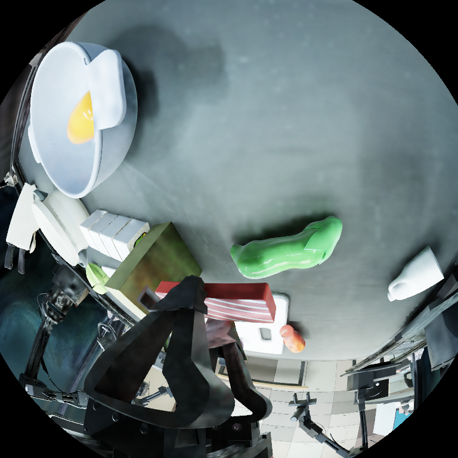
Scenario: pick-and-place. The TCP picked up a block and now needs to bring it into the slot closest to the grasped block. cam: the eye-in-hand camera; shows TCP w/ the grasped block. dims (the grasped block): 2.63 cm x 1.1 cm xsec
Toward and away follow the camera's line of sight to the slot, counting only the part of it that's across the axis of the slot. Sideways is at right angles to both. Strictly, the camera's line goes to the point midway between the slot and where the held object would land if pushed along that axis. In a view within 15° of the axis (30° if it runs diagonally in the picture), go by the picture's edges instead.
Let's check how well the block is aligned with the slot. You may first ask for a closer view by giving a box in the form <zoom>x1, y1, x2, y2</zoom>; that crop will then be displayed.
<zoom>100, 170, 350, 420</zoom>
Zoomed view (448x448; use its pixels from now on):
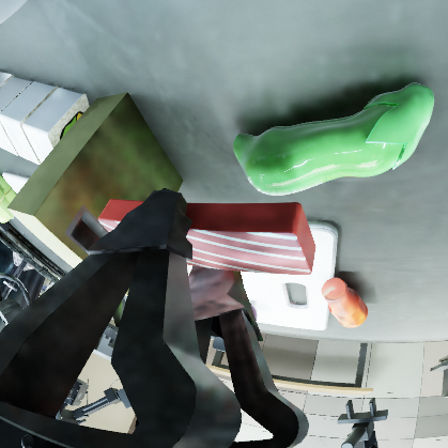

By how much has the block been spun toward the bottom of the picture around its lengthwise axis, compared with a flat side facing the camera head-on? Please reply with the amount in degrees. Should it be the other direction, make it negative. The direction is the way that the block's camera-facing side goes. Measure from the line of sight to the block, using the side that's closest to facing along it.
-31

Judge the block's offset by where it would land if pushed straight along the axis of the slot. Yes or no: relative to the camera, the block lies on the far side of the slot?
No

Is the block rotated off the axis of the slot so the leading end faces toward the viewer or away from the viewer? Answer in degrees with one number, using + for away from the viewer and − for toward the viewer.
1

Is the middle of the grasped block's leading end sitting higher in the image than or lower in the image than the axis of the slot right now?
higher

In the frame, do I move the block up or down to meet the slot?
down

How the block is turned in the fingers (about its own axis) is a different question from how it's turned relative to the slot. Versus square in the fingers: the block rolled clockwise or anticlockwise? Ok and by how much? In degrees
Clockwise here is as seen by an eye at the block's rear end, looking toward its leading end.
clockwise, 1°

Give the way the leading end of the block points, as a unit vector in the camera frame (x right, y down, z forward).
[-0.89, 0.13, 0.44]

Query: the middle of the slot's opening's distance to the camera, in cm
15.6 cm

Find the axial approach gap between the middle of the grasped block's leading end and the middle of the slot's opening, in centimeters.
1.9 cm

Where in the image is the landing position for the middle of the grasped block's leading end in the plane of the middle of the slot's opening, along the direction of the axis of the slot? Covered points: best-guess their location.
(91, 222)

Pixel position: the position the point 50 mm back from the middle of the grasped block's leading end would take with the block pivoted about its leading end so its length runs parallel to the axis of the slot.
(229, 241)
